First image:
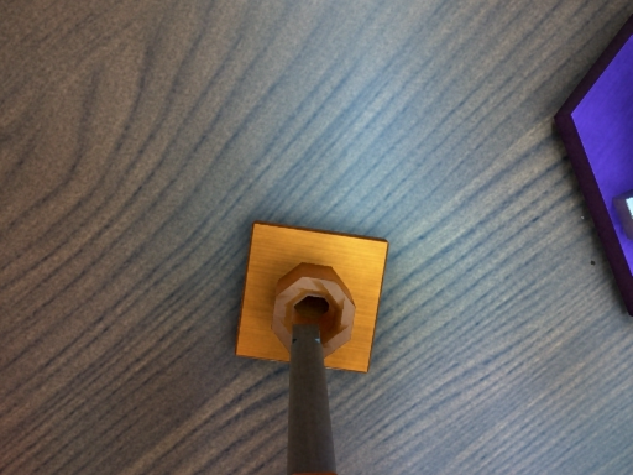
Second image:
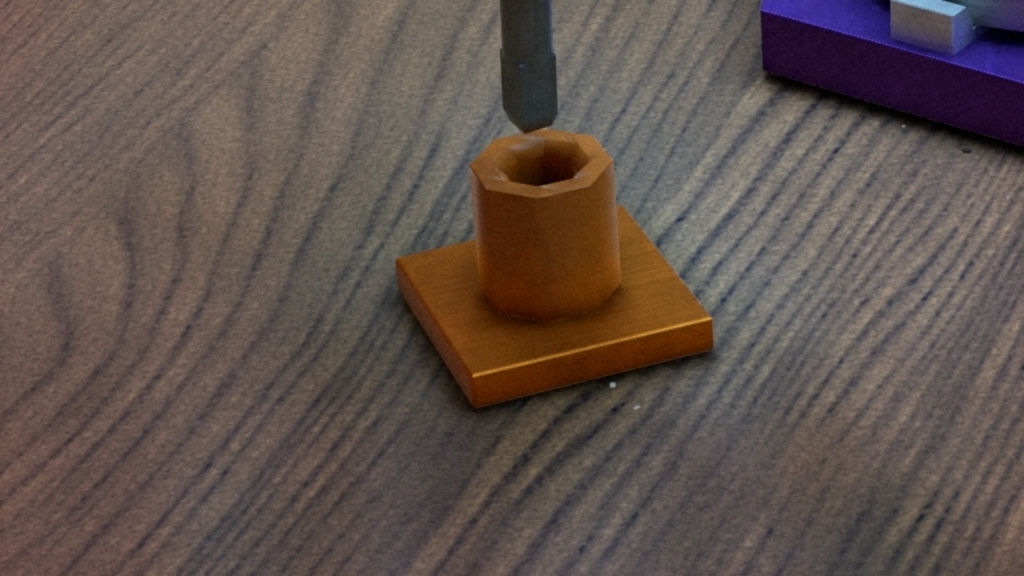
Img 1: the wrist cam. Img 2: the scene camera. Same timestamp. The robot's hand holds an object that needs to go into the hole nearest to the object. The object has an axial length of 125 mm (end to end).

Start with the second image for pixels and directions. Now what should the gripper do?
Tilt the object's back end 3° away from the viewer, pivoting on its leading end. Move the object 3 mm away from the viewer. Then push it straight in.
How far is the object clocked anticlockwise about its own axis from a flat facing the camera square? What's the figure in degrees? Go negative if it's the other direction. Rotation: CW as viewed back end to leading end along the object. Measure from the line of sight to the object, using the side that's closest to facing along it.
28
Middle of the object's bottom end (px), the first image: [305, 333]
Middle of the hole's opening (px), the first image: [313, 318]
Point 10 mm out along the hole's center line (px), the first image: [314, 326]
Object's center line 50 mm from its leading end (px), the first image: [308, 405]
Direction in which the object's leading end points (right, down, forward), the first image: [-0.03, -0.19, 0.98]
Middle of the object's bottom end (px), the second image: [531, 123]
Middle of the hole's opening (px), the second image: [541, 162]
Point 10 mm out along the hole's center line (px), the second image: [537, 116]
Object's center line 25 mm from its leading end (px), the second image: [526, 9]
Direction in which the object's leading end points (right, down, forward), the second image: [0.04, 0.83, 0.56]
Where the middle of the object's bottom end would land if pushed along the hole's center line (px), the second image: [534, 170]
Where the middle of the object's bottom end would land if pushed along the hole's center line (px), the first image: [305, 324]
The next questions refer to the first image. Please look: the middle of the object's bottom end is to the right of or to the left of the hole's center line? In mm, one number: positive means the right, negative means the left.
-3
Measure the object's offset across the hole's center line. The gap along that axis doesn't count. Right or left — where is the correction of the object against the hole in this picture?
Right
